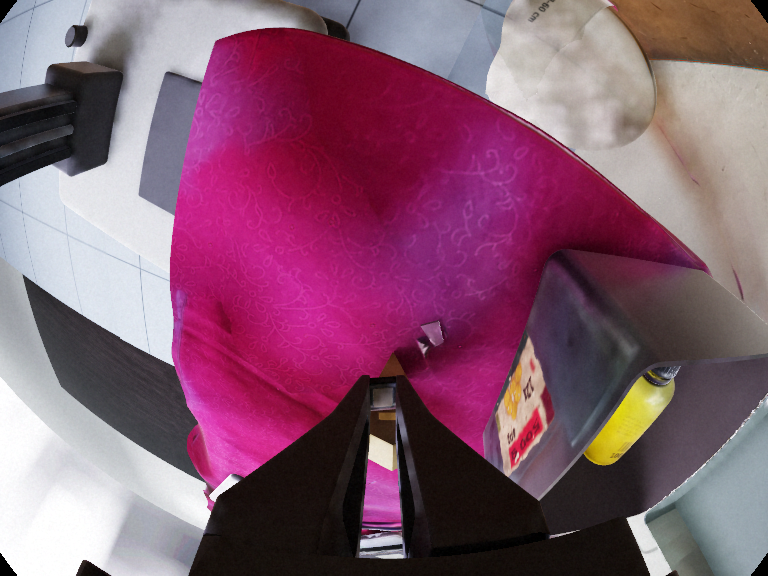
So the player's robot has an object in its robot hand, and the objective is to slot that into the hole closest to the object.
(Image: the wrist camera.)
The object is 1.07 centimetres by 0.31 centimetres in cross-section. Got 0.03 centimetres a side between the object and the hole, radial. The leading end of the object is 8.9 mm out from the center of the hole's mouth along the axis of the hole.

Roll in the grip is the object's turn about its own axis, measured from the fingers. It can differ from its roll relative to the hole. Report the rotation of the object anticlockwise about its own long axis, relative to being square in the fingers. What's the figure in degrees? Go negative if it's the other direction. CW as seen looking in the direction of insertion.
7

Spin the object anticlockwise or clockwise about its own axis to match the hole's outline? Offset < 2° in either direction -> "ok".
Clockwise

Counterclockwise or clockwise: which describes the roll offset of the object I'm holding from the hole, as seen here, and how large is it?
Counterclockwise, 7°.

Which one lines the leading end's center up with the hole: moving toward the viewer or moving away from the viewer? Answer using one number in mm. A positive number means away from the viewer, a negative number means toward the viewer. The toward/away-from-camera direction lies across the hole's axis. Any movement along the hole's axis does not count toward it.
2.2

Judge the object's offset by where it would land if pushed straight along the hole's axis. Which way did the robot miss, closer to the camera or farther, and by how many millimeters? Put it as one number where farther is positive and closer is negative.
-2.2 mm

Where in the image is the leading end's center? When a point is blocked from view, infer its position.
(382, 407)

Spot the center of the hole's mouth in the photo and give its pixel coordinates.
(392, 416)

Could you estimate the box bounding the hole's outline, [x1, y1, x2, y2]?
[379, 412, 406, 420]

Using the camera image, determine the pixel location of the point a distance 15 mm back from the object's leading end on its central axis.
(382, 381)

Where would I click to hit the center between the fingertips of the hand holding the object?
(383, 387)

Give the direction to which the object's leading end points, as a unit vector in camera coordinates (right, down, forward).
[0.01, 0.86, 0.50]

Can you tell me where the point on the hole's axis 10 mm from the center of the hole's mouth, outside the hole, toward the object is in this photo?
(393, 401)

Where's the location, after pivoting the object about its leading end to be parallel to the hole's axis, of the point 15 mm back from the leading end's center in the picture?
(382, 381)
